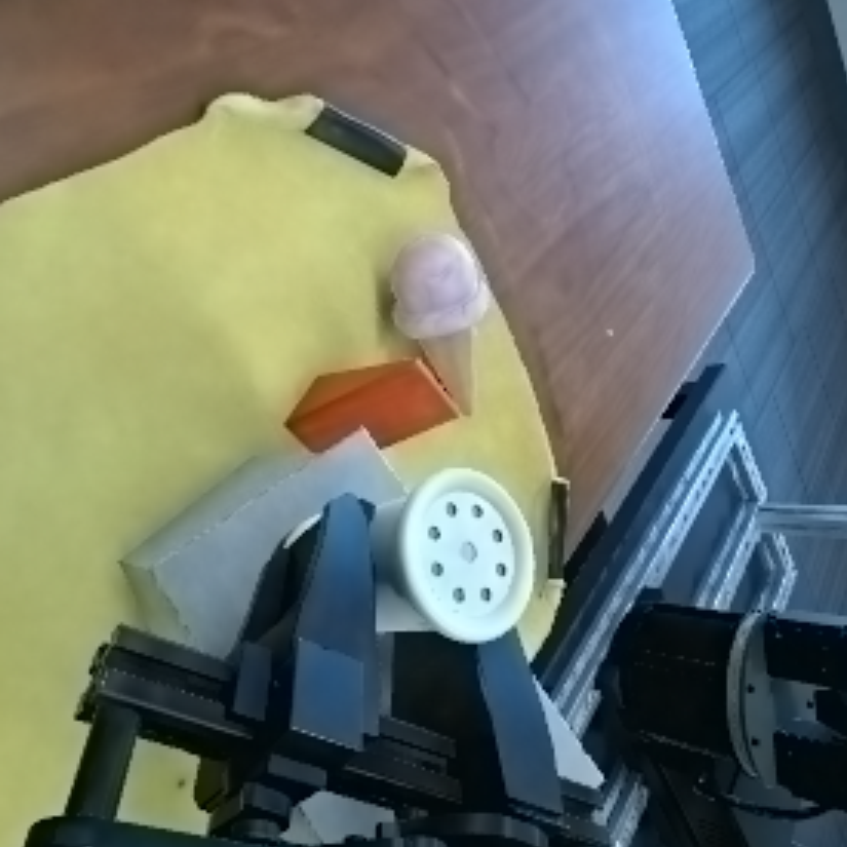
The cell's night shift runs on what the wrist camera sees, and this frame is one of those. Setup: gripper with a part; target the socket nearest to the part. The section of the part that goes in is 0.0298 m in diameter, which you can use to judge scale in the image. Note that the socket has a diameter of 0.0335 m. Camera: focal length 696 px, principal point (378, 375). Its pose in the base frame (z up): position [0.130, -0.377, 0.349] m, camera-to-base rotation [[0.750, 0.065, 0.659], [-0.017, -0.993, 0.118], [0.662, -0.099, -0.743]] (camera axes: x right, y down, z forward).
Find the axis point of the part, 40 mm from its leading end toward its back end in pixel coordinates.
(440, 557)

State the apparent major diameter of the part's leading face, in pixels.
134 px

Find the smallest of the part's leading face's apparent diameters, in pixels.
112 px

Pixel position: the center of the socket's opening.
(333, 585)

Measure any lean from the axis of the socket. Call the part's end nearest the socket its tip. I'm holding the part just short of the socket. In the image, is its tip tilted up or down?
Down

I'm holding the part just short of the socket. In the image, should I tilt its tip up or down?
Up

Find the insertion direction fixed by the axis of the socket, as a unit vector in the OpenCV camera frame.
[-0.23, 0.28, 0.93]

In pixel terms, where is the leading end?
(335, 577)

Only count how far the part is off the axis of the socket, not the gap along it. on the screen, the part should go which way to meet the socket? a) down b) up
a

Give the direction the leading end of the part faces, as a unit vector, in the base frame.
[0.13, -0.22, -0.97]

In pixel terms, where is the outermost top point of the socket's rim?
(335, 515)

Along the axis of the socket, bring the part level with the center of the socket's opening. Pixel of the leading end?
(330, 577)

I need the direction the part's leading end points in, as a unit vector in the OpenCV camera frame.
[-0.54, 0.32, 0.78]

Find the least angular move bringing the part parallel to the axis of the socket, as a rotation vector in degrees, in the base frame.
[2, -20, 5]

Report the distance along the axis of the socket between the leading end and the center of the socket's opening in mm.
Unclear when looking along the axis: roughly 3 to 21 mm. A look from the side would help.

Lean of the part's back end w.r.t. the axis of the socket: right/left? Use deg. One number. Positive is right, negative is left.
20

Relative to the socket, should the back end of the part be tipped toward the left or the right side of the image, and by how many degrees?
Toward the left side, 20 degrees

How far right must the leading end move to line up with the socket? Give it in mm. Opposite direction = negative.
0.8
